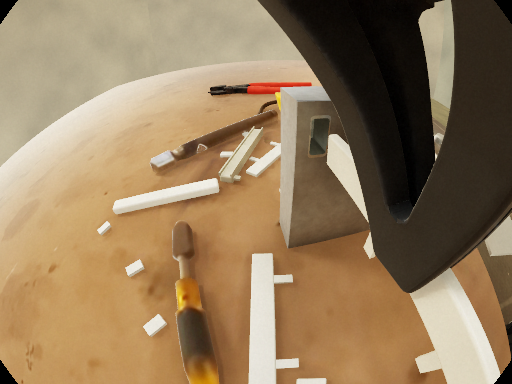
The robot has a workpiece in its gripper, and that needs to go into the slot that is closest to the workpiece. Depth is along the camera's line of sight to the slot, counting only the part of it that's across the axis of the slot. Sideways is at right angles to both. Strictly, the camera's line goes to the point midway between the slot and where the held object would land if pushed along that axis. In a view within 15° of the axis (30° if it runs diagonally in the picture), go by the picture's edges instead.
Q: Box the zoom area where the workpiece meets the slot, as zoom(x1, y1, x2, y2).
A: zoom(270, 80, 400, 210)
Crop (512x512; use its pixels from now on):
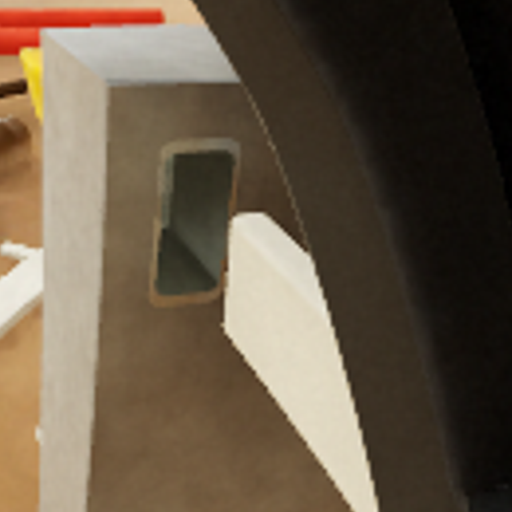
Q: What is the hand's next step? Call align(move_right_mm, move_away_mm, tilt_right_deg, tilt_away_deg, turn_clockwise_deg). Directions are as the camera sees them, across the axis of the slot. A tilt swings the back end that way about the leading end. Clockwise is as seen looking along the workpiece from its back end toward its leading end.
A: align(-0.5, -0.1, -1, 2, 3)
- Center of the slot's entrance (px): (194, 225)
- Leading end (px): (242, 271)
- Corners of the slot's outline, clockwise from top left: (165, 153), (236, 149), (218, 291), (153, 297)
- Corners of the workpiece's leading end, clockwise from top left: (228, 212), (264, 208), (253, 325), (220, 331)
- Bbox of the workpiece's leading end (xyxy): [220, 208, 264, 331]
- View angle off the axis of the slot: 35.7°
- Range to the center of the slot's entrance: 8.1 cm
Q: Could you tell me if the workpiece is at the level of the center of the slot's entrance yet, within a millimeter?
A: No
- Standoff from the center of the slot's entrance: 0.0096 m
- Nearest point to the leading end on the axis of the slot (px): (237, 274)
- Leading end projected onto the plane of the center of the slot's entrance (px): (198, 223)
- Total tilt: 1.8°
